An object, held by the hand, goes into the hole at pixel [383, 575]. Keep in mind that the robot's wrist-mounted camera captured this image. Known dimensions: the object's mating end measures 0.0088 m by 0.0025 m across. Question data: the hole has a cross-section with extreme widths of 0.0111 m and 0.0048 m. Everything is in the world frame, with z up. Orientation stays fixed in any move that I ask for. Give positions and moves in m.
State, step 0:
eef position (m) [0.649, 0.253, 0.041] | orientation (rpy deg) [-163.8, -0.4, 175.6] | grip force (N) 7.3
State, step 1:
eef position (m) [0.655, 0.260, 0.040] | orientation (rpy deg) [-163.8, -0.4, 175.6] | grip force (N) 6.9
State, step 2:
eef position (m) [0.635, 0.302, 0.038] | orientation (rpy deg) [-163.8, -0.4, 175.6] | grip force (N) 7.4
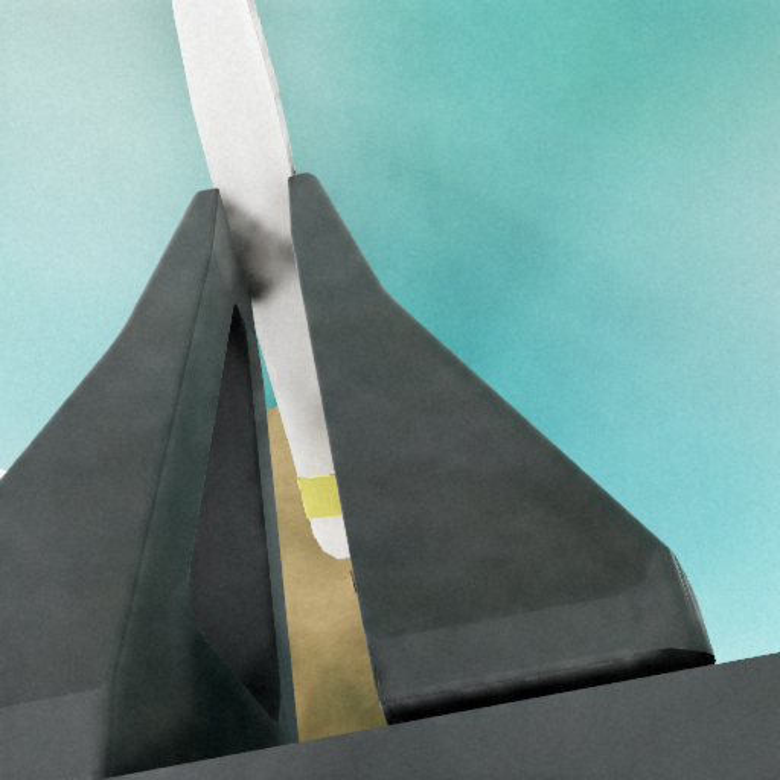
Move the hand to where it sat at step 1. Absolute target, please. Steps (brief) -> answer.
Now at [0.635, 0.302, 0.038]
Move by [0.020, -0.042, 0.002]
x: 0.635 + 0.020 = 0.655
y: 0.302 - 0.042 = 0.260
z: 0.038 + 0.002 = 0.040
Final answer: [0.655, 0.260, 0.040]
